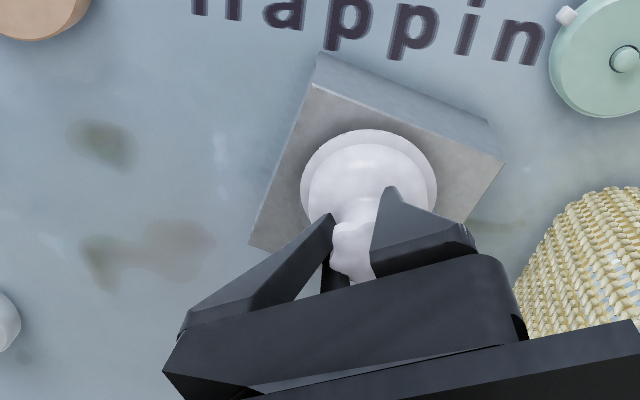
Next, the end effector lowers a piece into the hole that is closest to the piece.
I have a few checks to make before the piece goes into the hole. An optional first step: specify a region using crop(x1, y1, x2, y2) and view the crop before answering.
crop(170, 0, 520, 350)
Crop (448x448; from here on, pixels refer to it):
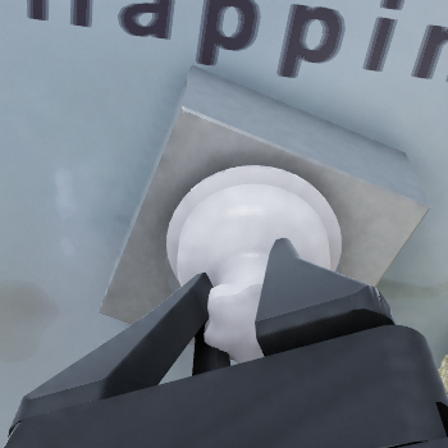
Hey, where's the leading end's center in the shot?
(252, 243)
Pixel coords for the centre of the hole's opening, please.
(252, 269)
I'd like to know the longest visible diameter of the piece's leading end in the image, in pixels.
171 px
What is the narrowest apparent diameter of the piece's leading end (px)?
147 px
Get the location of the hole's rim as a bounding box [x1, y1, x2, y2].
[165, 190, 341, 336]
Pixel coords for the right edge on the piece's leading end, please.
(339, 243)
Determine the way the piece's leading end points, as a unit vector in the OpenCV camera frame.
[0.08, -0.52, 0.85]
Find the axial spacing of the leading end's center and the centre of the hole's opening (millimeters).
5.2 mm
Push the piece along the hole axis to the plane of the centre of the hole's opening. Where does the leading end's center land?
(252, 234)
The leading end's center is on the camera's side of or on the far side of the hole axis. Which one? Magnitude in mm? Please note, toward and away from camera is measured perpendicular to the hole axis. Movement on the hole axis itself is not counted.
camera's side, 13.1 mm
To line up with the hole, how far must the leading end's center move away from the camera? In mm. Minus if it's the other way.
13.1
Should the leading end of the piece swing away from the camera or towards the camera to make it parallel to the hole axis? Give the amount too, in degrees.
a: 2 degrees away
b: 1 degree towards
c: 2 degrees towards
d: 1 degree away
c
